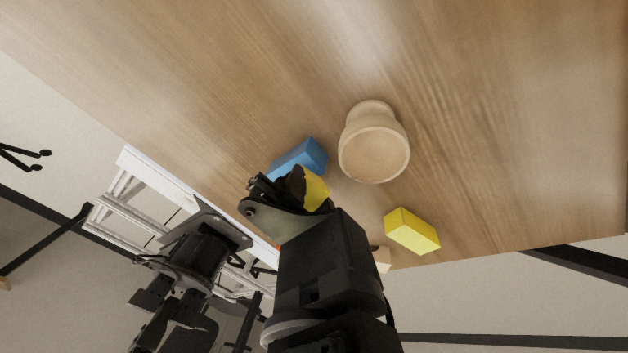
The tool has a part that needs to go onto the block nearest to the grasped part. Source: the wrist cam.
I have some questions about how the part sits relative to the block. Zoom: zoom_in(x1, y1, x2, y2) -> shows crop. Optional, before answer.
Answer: zoom_in(250, 110, 380, 240)
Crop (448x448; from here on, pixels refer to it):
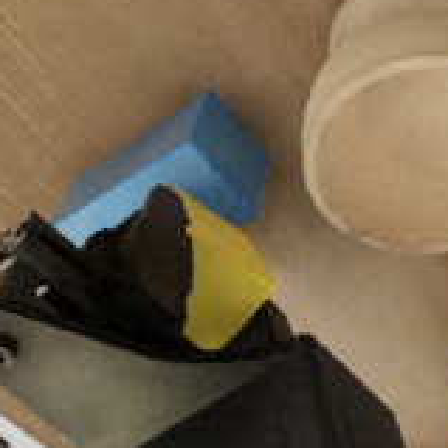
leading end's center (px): (177, 248)
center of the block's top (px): (144, 225)
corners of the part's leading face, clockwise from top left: (166, 180), (248, 235), (186, 310), (102, 262)
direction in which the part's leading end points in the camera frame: [-0.21, -0.43, 0.88]
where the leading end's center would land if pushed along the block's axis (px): (184, 228)
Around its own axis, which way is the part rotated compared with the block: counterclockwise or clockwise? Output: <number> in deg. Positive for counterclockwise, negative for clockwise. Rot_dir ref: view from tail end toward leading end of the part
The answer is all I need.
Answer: 11
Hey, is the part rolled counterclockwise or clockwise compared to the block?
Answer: counterclockwise
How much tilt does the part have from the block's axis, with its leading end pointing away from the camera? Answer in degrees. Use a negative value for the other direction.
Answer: 21
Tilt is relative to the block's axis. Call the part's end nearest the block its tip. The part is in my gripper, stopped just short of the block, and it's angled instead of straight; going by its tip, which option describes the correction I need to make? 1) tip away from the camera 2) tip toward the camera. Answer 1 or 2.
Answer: 2
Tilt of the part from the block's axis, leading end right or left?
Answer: left
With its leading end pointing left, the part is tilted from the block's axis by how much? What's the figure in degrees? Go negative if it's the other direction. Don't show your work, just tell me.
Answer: 16
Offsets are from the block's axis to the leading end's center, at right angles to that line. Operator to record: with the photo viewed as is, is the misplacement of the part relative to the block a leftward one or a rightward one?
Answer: Rightward
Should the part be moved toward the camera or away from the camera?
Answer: away from the camera
